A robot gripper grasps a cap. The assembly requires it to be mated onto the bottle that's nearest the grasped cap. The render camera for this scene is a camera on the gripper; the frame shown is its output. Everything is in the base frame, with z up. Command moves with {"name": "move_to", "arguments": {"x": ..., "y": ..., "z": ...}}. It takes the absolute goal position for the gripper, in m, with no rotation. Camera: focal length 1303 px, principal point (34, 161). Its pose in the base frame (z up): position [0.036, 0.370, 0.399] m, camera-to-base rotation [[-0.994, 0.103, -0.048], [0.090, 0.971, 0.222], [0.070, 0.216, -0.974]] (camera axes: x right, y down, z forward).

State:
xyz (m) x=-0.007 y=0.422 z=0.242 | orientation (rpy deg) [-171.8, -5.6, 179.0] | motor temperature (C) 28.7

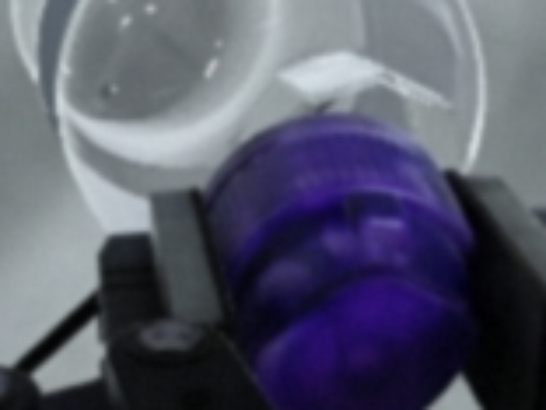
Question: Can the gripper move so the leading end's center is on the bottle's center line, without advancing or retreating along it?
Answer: {"name": "move_to", "arguments": {"x": -0.016, "y": 0.418, "z": 0.242}}
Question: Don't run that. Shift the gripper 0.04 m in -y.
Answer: {"name": "move_to", "arguments": {"x": -0.007, "y": 0.382, "z": 0.242}}
